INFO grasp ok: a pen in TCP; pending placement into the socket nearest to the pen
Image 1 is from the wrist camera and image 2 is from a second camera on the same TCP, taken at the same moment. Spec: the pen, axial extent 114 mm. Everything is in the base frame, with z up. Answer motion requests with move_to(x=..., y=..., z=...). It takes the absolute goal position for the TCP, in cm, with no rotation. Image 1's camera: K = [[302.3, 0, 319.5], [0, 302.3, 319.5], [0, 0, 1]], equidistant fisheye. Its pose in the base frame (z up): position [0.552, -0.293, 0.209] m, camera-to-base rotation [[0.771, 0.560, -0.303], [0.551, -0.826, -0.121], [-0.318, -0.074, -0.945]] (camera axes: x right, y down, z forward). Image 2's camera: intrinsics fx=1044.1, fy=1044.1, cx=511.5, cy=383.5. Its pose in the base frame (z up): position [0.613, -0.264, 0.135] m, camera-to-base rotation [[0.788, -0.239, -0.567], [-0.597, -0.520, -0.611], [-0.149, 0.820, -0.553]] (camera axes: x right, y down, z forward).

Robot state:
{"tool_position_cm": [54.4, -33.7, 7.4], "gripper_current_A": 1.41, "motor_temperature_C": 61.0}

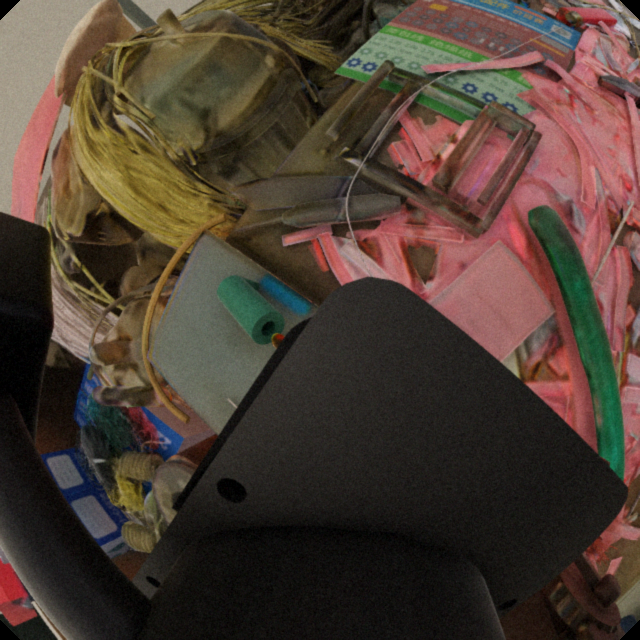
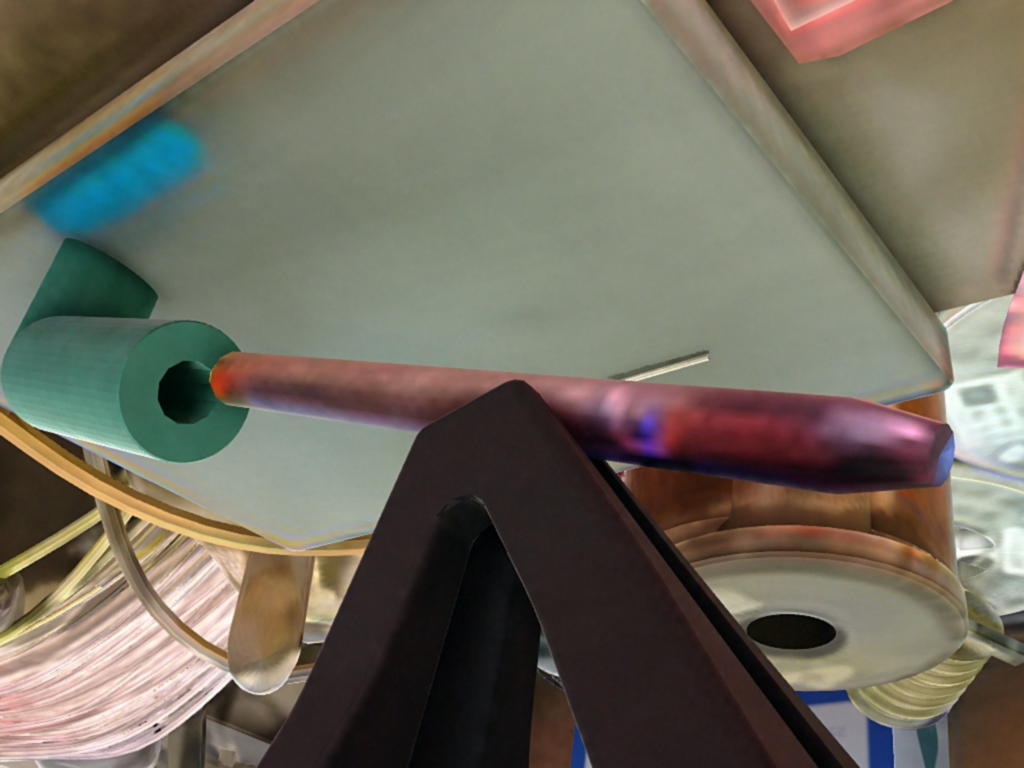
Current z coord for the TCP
7.4 cm

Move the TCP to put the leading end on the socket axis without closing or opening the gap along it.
move_to(x=54.3, y=-33.5, z=7.8)
